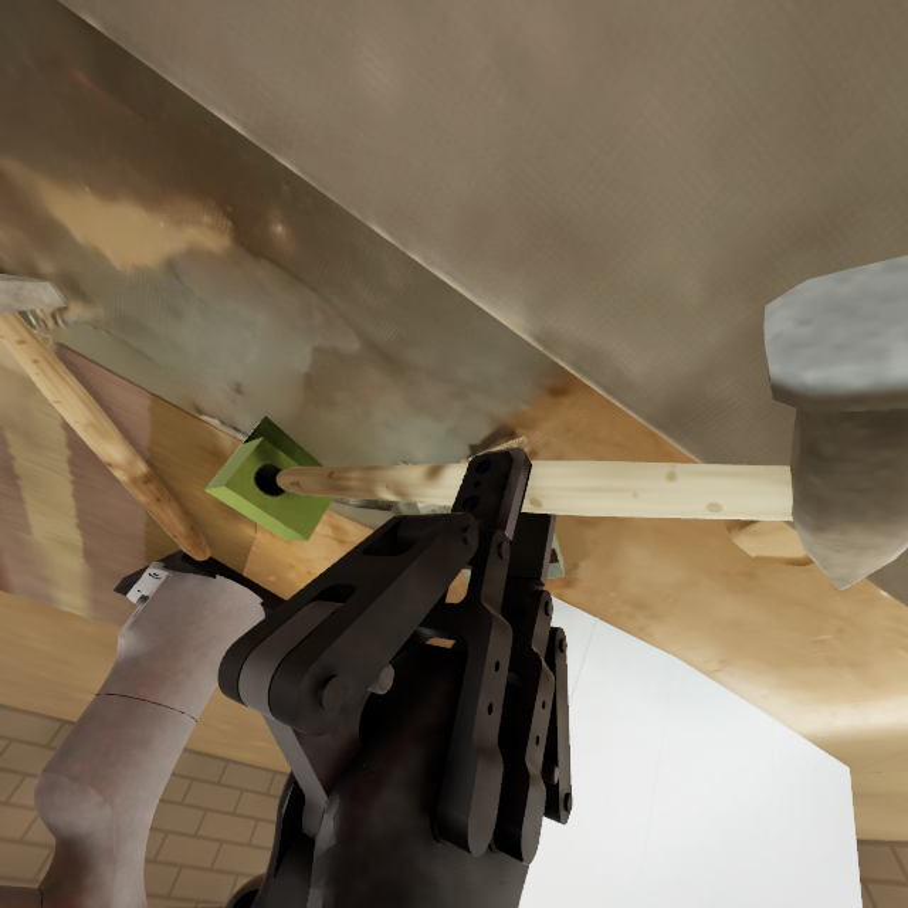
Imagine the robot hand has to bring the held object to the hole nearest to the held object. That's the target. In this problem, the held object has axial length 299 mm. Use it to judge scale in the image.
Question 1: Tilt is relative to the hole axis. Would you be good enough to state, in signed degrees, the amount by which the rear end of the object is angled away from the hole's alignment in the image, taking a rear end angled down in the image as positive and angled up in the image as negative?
+5°
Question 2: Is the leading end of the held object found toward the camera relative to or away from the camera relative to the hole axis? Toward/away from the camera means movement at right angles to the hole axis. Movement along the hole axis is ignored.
away
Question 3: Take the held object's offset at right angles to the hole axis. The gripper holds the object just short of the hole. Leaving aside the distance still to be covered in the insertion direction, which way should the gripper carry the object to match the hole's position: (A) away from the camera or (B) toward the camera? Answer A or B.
B
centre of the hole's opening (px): [271, 480]
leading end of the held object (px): [286, 480]
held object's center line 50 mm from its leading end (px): [325, 481]
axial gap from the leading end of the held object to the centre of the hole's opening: 9.5 mm
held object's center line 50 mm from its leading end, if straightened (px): [324, 473]
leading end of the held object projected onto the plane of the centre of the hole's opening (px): [280, 481]
